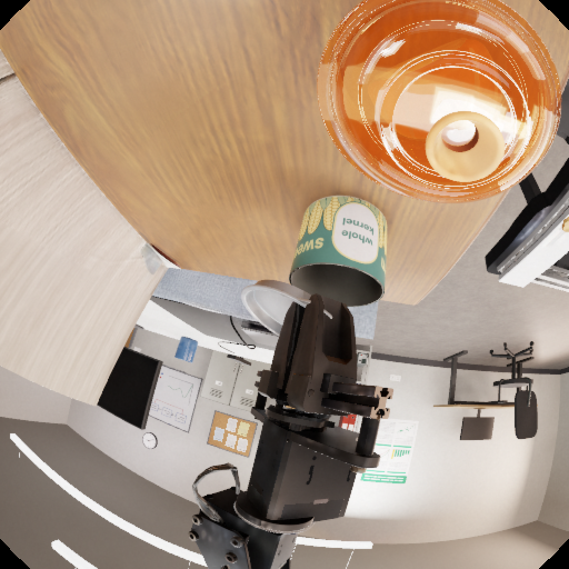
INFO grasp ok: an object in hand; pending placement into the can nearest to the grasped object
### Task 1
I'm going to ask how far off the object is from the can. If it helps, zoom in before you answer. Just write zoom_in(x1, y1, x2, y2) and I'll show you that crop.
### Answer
zoom_in(150, 120, 420, 390)
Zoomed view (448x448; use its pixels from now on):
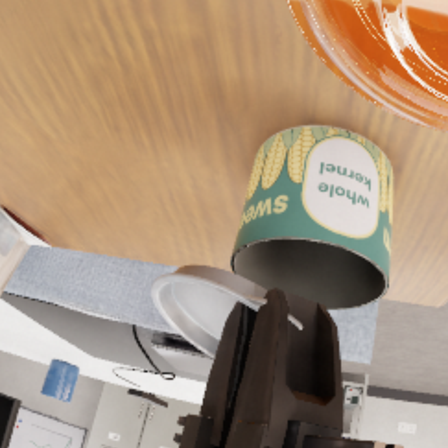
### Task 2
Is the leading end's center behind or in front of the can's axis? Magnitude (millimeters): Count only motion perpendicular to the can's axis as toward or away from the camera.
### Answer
in front, 7.8 mm
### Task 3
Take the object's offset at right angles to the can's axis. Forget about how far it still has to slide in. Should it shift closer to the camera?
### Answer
No
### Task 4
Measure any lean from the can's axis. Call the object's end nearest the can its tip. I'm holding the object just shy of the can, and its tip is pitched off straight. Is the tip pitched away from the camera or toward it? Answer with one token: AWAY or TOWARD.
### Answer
AWAY
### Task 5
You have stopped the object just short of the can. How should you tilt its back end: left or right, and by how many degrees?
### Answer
Right, 15°
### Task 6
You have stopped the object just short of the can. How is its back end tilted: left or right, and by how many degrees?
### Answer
Left, 15°
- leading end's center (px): (240, 317)
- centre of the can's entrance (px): (308, 278)
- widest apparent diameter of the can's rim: 153 px
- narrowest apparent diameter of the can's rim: 65 px
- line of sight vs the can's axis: 65 degrees
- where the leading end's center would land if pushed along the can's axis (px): (253, 259)
